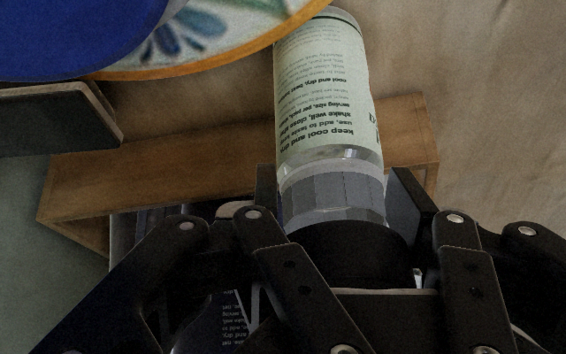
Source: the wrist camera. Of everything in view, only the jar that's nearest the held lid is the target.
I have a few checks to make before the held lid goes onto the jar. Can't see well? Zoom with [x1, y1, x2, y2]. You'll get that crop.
[200, 60, 470, 330]
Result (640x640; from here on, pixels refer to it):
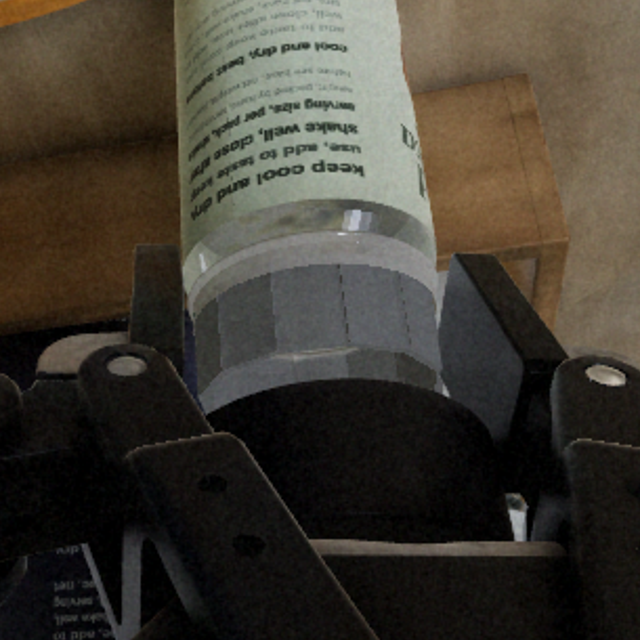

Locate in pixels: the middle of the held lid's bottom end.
[326, 472]

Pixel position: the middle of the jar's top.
[322, 395]

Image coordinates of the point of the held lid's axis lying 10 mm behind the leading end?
[333, 534]

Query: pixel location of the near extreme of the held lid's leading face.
[315, 378]

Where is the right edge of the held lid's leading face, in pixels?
[495, 456]

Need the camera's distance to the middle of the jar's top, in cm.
18.2 cm

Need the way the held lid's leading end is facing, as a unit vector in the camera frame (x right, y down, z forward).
[-0.02, -0.76, 0.65]

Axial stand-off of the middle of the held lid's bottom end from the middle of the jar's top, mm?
20 mm

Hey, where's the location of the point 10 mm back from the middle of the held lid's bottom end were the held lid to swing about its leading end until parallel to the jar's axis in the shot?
[333, 540]

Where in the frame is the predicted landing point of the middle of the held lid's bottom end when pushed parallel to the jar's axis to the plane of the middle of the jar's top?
[312, 347]

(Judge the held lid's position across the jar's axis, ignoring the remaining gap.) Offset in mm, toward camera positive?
20 mm

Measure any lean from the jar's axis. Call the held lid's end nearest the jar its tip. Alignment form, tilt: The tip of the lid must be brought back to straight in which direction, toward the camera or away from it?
The tip must be brought back 12° toward the camera.

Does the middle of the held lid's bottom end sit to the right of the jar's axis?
No

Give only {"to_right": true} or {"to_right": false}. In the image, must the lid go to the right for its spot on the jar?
{"to_right": true}
